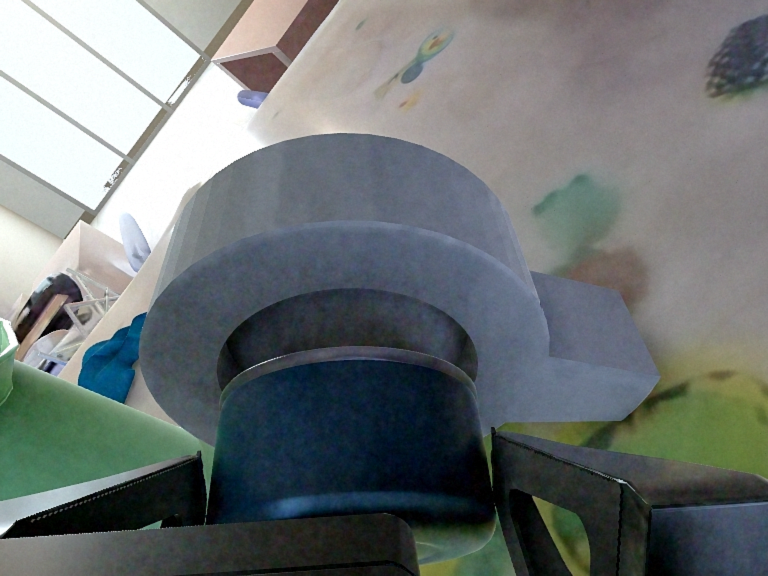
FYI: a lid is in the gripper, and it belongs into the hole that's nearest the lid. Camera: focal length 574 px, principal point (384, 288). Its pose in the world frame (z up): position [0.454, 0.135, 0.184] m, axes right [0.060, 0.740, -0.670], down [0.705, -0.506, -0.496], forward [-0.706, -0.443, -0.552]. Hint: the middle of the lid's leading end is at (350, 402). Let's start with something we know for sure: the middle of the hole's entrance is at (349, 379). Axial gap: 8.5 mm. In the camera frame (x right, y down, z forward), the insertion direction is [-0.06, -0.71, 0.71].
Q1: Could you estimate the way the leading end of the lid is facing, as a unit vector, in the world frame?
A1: [-0.98, 0.14, 0.15]
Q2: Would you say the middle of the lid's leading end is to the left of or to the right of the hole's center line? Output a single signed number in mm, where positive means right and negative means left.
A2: 0.0
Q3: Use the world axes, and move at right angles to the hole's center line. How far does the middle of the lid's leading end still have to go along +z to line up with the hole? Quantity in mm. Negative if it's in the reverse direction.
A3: -0.5
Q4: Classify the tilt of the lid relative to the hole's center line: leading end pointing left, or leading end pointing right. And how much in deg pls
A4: 0°
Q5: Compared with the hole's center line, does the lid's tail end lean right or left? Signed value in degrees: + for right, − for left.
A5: 0
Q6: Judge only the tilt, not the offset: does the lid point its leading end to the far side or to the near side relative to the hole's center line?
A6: Near side
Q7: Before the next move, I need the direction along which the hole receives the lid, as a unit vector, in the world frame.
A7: [-1.00, 0.00, 0.00]
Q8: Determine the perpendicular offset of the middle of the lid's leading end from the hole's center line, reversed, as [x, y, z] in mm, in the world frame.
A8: [0.0, -0.5, -0.5]
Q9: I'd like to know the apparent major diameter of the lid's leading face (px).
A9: 255 px
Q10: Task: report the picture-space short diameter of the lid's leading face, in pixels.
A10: 98 px
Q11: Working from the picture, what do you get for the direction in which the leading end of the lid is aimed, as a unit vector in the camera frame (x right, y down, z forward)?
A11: [-0.05, -0.84, 0.55]
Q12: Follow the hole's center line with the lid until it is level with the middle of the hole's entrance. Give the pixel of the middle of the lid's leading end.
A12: (349, 378)
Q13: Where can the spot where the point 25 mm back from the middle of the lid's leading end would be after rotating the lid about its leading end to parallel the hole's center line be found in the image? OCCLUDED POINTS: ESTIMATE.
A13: (351, 486)
